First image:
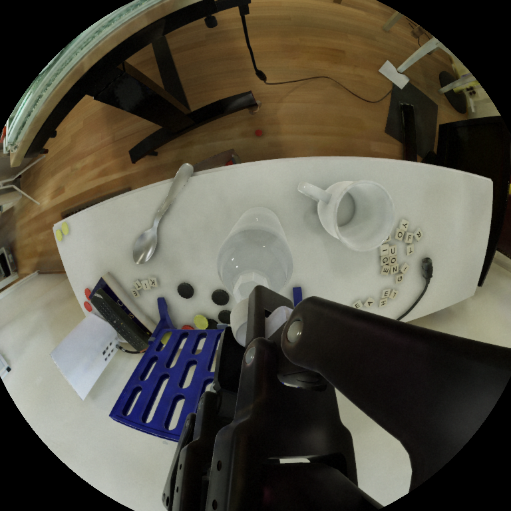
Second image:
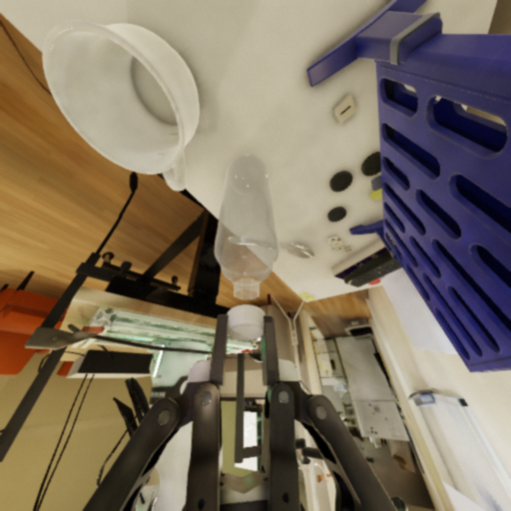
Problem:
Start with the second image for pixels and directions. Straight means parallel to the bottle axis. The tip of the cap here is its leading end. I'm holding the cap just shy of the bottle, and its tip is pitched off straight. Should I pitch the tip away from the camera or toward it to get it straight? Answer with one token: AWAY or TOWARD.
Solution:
TOWARD

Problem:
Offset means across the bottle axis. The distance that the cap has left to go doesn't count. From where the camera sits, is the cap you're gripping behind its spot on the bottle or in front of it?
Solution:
In front
